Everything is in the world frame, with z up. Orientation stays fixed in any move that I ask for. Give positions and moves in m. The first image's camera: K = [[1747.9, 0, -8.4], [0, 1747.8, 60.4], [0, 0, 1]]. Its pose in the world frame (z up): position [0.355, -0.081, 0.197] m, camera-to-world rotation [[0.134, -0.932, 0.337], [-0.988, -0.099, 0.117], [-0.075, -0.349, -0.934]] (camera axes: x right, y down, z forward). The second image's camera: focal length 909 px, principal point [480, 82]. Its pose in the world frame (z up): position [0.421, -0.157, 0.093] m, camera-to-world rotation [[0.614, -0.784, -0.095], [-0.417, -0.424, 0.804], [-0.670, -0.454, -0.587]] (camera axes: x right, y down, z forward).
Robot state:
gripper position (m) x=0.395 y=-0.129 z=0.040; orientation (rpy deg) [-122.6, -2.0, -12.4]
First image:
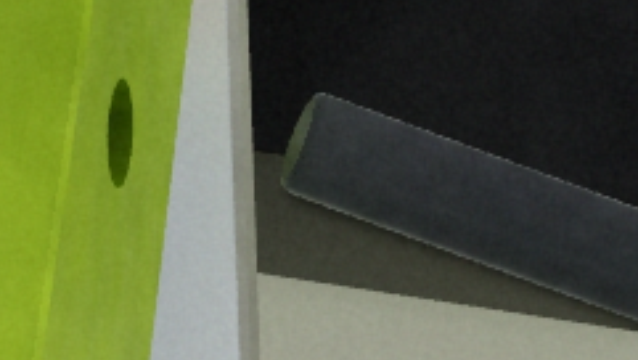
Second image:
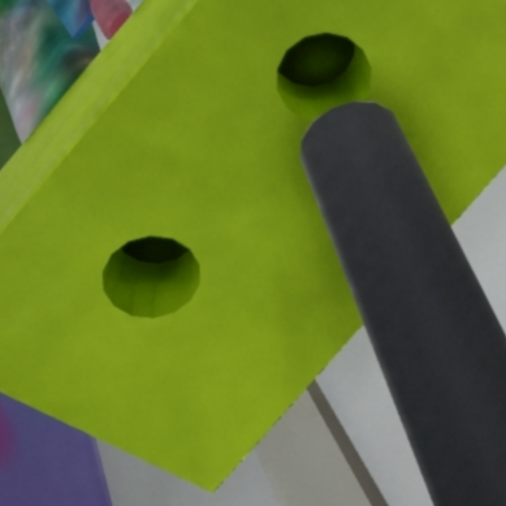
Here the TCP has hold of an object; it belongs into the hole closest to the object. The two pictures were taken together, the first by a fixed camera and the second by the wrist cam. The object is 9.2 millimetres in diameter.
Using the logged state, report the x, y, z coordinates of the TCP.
x=0.395 y=-0.129 z=0.040
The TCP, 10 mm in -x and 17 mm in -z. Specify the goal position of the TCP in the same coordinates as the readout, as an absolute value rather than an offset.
x=0.385 y=-0.129 z=0.023
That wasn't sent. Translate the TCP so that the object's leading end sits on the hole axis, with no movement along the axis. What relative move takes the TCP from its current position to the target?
x=0.000 y=0.000 z=0.000
